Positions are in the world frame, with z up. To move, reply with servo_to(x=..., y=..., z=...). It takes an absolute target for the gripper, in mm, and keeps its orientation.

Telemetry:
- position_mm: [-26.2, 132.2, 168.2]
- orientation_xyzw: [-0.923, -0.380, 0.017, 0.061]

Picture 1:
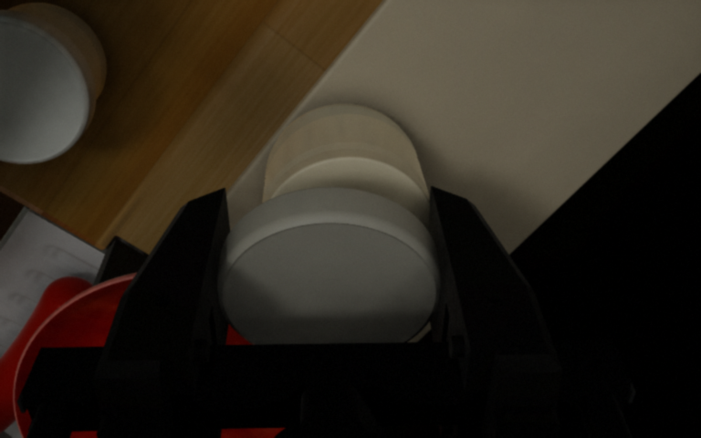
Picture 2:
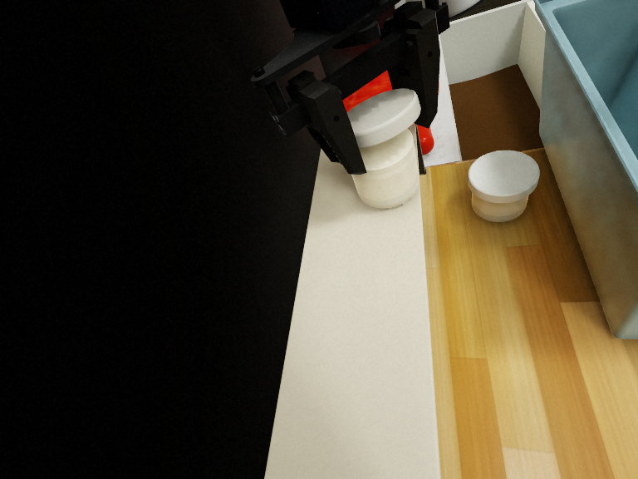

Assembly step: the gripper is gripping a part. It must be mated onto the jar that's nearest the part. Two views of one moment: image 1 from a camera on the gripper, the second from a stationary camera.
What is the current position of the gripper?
[-26.2, 132.2, 168.2]

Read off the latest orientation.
[-0.923, -0.380, 0.017, 0.061]
